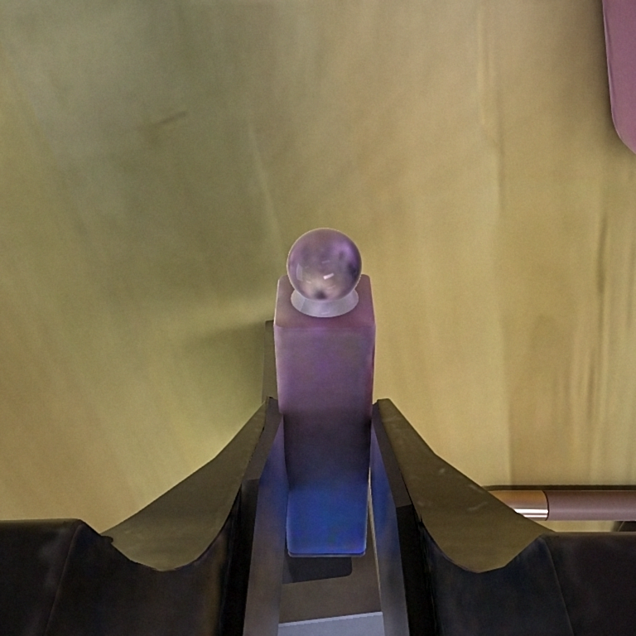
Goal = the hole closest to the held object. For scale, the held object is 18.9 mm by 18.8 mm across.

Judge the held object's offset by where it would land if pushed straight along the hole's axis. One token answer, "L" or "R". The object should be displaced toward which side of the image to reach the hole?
L

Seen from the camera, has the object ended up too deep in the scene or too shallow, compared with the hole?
Too shallow

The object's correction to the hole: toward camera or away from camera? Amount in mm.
Away from camera, 2 mm.

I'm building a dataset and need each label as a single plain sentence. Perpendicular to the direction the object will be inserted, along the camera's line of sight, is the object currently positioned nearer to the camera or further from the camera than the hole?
It is positioned nearer to the camera.

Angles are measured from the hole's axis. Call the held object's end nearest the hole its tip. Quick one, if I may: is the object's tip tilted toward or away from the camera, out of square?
Away

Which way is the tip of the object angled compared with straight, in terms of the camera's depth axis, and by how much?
Away from the camera, 2°

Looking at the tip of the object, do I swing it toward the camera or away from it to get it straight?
Toward

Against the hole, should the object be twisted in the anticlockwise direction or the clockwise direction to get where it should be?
anticlockwise

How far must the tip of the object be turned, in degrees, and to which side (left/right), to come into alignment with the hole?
7 degrees, right
